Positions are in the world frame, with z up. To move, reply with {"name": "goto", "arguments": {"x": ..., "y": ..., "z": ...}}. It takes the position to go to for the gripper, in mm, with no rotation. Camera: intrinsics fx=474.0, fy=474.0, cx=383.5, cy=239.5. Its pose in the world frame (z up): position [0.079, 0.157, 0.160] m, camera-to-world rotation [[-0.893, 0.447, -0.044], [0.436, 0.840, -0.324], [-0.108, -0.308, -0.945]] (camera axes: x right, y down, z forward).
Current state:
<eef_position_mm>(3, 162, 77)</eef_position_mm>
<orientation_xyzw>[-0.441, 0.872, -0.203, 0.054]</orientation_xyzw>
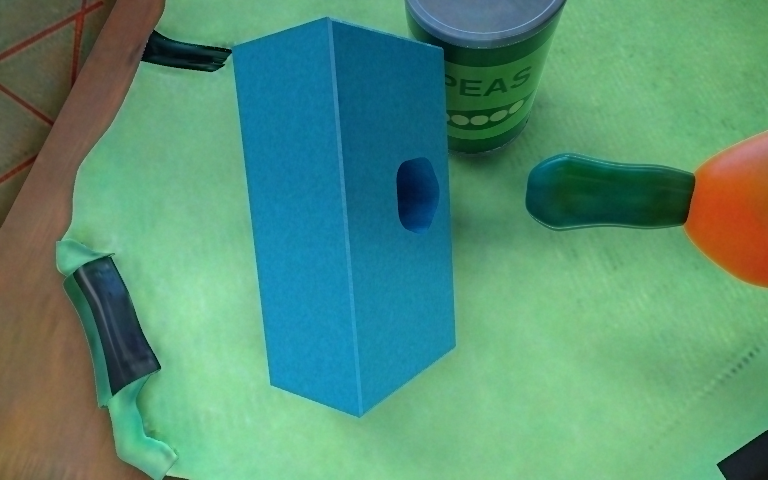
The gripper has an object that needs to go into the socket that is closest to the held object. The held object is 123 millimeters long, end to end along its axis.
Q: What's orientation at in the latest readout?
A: [-0.441, 0.872, -0.203, 0.054]
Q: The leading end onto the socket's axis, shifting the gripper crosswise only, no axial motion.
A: {"name": "goto", "arguments": {"x": 8, "y": 163, "z": 82}}
